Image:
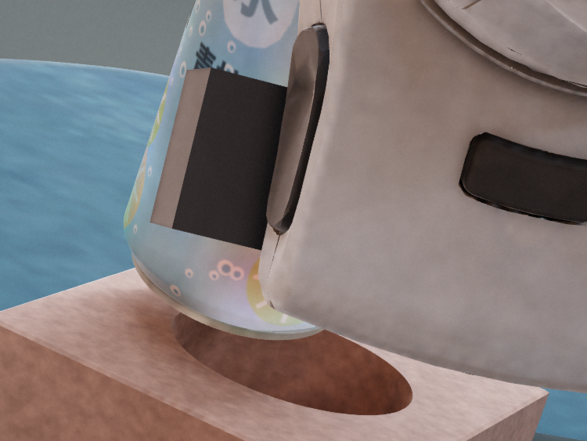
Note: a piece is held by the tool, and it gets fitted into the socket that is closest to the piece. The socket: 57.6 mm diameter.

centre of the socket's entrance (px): x=292, y=359
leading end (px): x=234, y=279
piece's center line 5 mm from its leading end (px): x=241, y=260
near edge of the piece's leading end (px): x=215, y=331
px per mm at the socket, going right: 4.4
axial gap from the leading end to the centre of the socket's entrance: 14.5 mm
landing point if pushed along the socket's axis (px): x=216, y=338

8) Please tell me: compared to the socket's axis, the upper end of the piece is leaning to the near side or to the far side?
near side

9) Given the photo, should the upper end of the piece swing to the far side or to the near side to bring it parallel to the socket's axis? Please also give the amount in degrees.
far side, 12°

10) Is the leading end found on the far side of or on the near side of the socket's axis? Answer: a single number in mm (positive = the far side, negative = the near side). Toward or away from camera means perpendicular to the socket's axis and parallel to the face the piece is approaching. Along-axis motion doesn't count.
-2.7

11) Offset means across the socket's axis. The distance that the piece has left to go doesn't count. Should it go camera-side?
No.

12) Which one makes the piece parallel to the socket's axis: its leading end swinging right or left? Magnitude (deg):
right, 2°

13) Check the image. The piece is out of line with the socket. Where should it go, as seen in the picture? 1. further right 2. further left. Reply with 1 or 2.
1
